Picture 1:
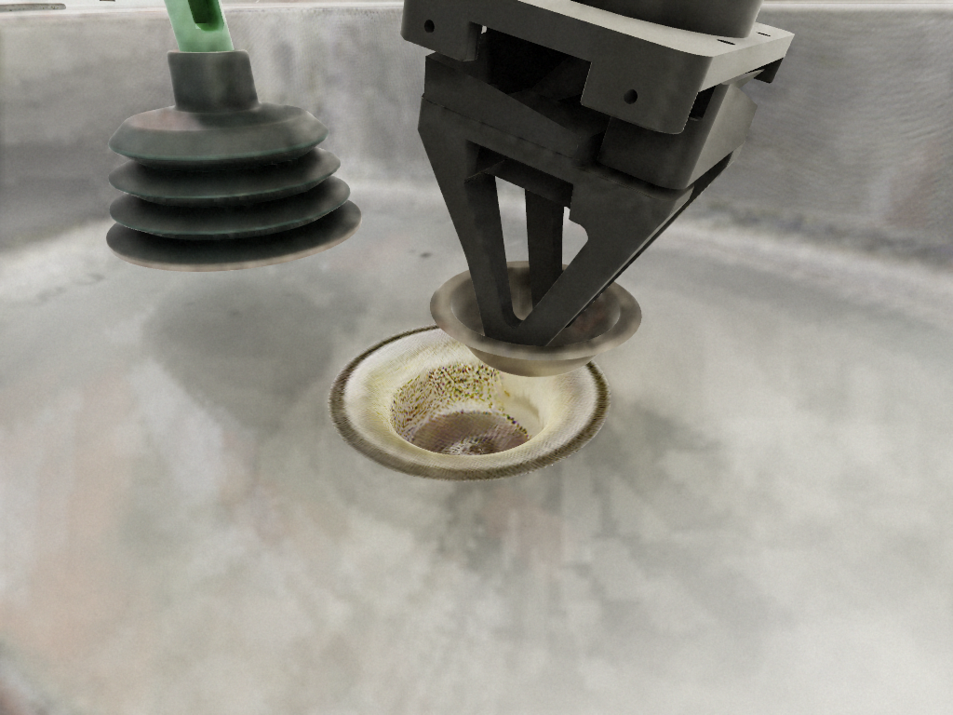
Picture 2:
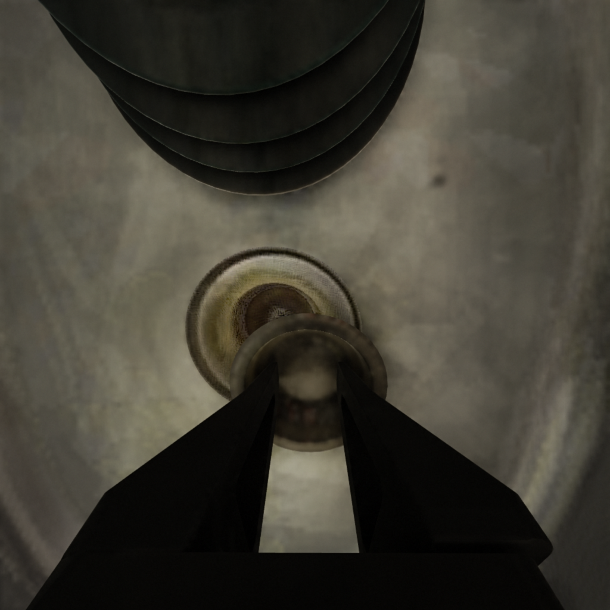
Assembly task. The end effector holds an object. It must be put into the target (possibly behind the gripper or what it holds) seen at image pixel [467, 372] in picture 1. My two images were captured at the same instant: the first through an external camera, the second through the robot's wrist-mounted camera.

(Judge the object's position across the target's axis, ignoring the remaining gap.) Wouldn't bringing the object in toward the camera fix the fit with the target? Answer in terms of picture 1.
Yes

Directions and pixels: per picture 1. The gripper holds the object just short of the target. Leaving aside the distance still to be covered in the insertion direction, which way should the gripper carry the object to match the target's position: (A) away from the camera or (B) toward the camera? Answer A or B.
B

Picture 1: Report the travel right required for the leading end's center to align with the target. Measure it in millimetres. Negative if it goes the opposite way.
-21.8

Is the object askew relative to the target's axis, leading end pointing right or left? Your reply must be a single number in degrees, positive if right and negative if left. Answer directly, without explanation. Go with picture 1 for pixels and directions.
-1

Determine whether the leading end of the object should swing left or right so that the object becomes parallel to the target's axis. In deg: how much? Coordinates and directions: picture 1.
1 degree right

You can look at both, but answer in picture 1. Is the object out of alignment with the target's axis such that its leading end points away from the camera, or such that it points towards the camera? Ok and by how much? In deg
1 degree away
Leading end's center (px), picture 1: (531, 346)
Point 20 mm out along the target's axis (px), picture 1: (466, 319)
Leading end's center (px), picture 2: (308, 369)
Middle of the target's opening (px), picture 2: (267, 342)
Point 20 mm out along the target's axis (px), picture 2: (259, 360)
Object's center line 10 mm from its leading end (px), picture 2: (308, 380)
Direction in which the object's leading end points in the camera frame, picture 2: [0.03, -0.25, 0.97]
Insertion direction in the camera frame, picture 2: [0.02, -0.22, 0.98]
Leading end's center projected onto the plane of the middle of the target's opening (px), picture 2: (308, 366)
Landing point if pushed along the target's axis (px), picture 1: (531, 355)

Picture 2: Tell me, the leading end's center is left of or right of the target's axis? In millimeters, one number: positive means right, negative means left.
23.3
